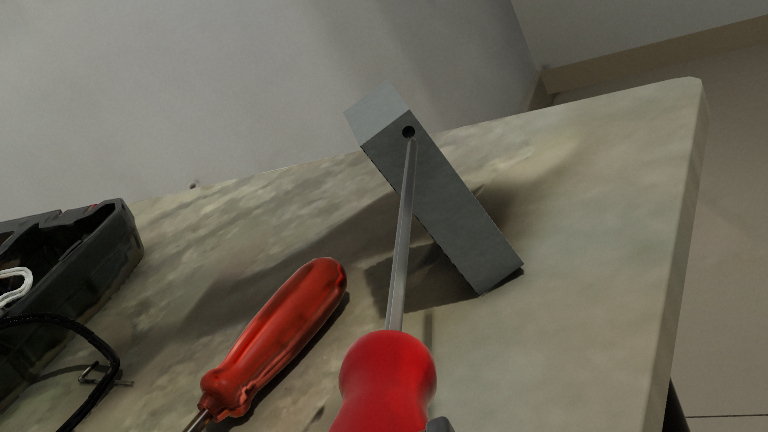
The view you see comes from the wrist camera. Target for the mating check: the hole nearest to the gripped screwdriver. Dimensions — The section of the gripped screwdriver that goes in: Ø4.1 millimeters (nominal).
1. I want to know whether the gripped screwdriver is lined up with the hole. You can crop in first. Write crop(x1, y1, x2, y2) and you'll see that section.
crop(360, 110, 460, 210)
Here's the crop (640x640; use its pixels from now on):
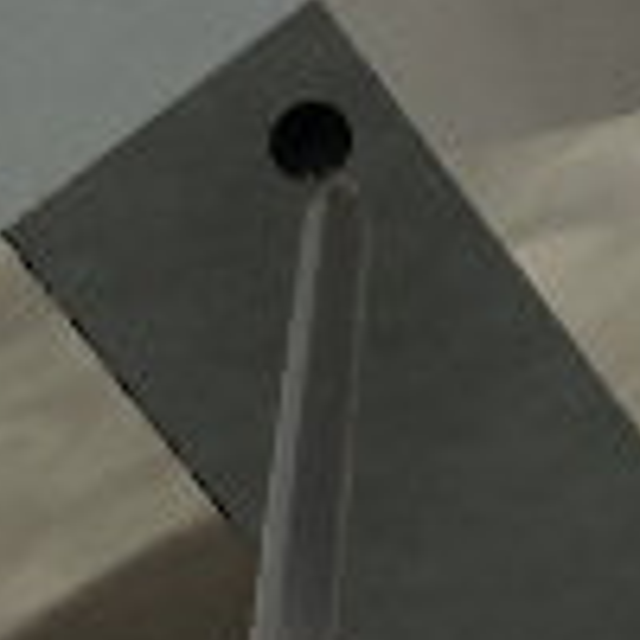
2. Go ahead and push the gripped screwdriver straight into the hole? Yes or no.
No. Swing the gripped screwdriver's rear end 14° to the right, pivoting on its leading end. Then push it straight in.
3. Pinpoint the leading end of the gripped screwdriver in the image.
[341, 188]
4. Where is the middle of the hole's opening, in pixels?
[311, 142]
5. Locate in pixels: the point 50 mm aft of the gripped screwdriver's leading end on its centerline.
[310, 471]
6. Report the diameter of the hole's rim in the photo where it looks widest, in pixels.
86 px
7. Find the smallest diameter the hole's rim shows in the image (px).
79 px
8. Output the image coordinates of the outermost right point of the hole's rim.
[353, 139]
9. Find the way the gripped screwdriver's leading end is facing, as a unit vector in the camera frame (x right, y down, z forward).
[0.06, -0.38, 0.92]
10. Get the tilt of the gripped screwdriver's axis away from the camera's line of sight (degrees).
18°
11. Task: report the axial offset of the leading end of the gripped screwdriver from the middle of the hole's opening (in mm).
9.4 mm
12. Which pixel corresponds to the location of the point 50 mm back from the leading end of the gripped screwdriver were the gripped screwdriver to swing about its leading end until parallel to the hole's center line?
[539, 479]
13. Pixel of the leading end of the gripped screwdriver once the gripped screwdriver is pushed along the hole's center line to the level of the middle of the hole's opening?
[309, 142]
